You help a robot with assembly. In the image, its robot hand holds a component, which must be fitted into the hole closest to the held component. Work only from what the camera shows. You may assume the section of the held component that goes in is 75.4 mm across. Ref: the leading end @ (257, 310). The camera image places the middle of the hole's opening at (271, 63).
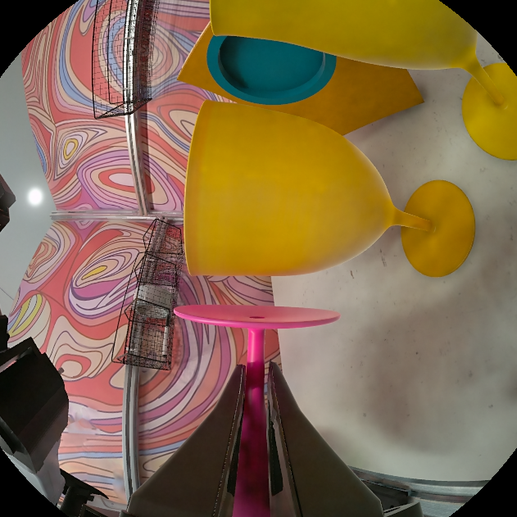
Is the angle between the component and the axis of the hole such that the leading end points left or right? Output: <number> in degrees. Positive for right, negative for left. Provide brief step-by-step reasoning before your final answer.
Leading end at (257, 310)
50 mm back along its center line: (254, 406)
If it were straight, that would be at (254, 405)
The difference has a component of 0.4 px right
At about 2.0 px/mm, that's 0.4 / 2.0 = 0.2 mm
Its back end leans asin(0.2 / 50) = 0° that way
Answer: 0
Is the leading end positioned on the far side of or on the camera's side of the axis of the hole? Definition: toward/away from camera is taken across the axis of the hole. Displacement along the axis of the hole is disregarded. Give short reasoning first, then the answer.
Leading end at (257, 310), hole at (271, 63)
Gap along the axis ≈ 165.1 mm
Pushed straight in, it lands at (265, 69)
Its miss has a component of 6.9 px away from the camera
Scale that way ≈ 1.01 px/mm
Offset = 6.9 / 1.01 = 6.8 mm
Answer: far side
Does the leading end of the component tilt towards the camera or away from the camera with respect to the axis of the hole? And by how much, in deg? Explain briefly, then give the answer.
Leading end at (257, 310)
50 mm back along its center line: (254, 406)
If it were straight, that would be at (254, 405)
The difference has a component of 0.9 px towards the camera
At about 0.97 px/mm, that's 0.9 / 0.97 = 0.9 mm
Its back end leans asin(0.9 / 50) = 1° that way, so its leading end points away from the camera
Answer: 1 degree away
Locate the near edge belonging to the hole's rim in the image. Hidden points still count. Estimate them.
(272, 18)
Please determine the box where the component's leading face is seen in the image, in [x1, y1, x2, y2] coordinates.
[173, 304, 341, 322]
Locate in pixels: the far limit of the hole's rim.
(270, 98)
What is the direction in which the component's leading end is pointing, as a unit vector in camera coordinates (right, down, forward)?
[0.03, -0.99, 0.13]
